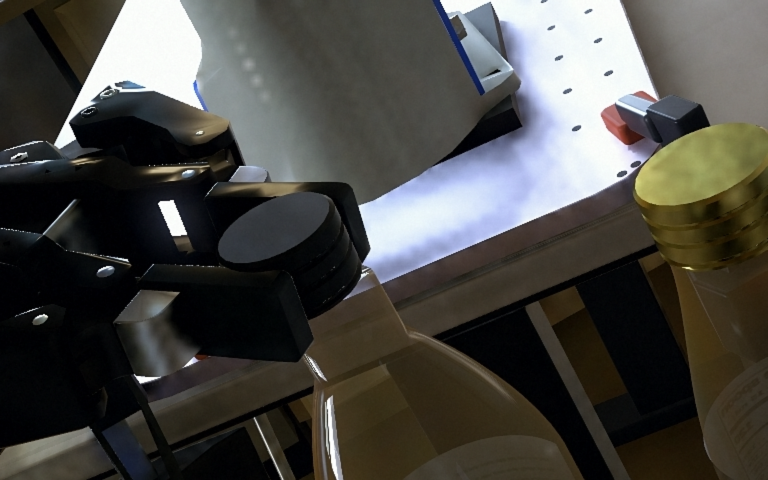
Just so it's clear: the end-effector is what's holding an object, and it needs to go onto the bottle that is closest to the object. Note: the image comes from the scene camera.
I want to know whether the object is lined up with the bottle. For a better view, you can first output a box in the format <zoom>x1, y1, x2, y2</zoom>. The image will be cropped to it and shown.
<zoom>230, 180, 420, 370</zoom>
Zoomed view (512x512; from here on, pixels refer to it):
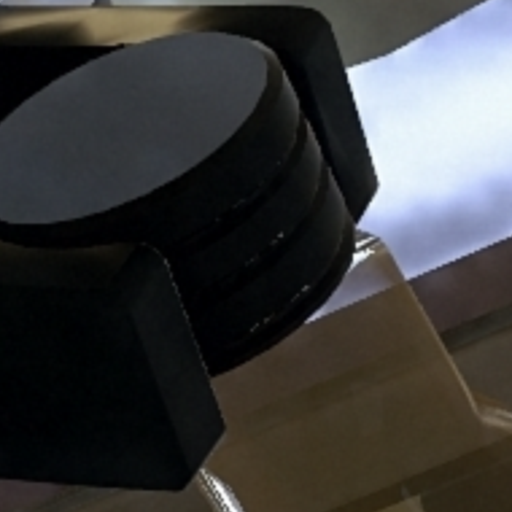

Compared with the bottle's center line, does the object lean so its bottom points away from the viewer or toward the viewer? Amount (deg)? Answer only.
Away, 3 degrees
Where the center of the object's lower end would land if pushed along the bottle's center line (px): (224, 333)
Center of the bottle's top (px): (263, 318)
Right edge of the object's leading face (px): (350, 215)
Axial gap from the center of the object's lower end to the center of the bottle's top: 5 mm
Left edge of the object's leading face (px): (47, 371)
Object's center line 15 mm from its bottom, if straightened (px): (117, 157)
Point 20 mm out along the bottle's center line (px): (155, 138)

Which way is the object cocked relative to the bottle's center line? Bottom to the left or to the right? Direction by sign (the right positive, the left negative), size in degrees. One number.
-4

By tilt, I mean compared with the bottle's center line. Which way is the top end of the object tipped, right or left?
It's tipped right.
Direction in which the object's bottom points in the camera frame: [0.36, 0.80, 0.48]
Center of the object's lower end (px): (199, 293)
